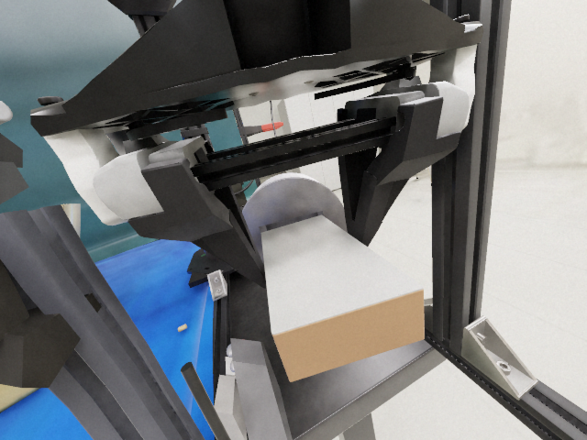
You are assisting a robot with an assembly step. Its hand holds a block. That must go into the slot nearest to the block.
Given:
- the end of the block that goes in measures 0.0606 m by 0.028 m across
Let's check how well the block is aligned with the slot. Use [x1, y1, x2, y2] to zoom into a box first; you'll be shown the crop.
[150, 110, 430, 390]
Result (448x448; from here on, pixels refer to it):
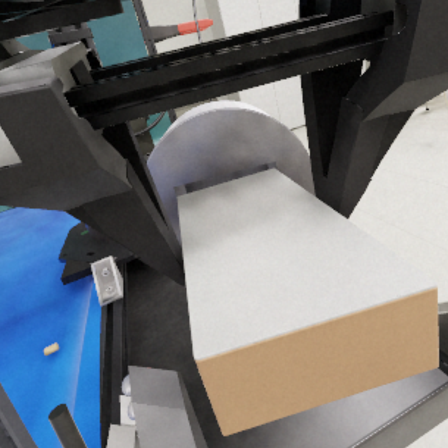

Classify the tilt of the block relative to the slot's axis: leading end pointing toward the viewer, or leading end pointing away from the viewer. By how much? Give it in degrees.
1.2° away

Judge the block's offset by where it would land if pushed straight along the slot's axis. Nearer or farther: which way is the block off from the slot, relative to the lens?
Farther

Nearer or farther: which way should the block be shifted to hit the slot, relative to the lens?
Nearer

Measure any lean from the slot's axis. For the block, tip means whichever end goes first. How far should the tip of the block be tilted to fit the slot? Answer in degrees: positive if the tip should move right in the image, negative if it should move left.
+7.1°

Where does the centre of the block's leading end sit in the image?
[232, 203]

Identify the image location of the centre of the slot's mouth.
[230, 197]

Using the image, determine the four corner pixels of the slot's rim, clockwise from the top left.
[173, 187], [275, 161], [284, 206], [187, 230]

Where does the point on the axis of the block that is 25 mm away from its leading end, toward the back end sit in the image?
[241, 220]

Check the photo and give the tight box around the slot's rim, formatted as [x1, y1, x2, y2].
[173, 161, 284, 230]

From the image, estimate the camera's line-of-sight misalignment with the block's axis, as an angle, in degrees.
24.1

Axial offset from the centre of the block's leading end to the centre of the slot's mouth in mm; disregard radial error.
6 mm

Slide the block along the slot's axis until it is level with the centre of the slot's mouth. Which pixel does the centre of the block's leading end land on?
[231, 199]

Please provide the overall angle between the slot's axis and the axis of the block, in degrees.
7.2
